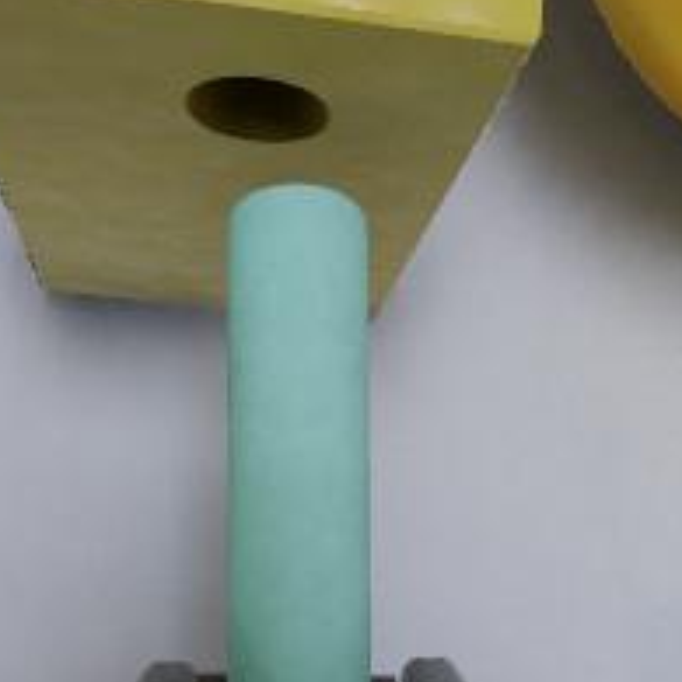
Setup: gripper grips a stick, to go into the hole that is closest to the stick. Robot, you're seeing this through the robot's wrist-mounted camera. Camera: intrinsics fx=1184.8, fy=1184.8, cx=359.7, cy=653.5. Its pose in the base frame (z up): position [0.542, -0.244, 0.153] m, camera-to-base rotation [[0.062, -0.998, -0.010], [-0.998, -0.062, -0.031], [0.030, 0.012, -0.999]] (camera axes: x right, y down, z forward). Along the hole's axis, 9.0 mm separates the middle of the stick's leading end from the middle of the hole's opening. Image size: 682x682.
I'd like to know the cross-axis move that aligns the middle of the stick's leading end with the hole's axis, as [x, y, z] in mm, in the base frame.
[0.0, 3.7, -1.7]
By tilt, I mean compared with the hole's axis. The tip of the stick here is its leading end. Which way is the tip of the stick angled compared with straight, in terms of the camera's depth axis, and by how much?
Away from the camera, 13.3°
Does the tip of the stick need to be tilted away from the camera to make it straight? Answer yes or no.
no
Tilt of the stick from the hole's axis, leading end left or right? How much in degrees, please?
3.2° left
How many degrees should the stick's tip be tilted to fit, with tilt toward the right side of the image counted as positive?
3.2°
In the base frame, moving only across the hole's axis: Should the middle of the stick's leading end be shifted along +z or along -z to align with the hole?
-z
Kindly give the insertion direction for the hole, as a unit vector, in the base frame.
[1.00, 0.00, 0.00]
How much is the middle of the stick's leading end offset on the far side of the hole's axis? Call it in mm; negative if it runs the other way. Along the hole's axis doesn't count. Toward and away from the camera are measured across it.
-2
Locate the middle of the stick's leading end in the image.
x=297, y=222
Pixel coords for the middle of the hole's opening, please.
x=258, y=111
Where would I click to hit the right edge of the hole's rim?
x=330, y=119
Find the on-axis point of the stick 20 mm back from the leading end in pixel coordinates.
x=298, y=467
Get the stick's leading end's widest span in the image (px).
140
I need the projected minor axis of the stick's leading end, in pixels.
80
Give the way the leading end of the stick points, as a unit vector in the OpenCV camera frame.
[-0.02, -0.98, 0.21]
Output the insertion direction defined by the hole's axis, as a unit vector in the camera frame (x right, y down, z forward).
[0.06, -1.00, -0.01]
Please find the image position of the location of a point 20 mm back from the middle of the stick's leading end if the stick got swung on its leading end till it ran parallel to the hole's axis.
x=281, y=482
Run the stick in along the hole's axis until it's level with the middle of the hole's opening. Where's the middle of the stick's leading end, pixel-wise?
x=304, y=105
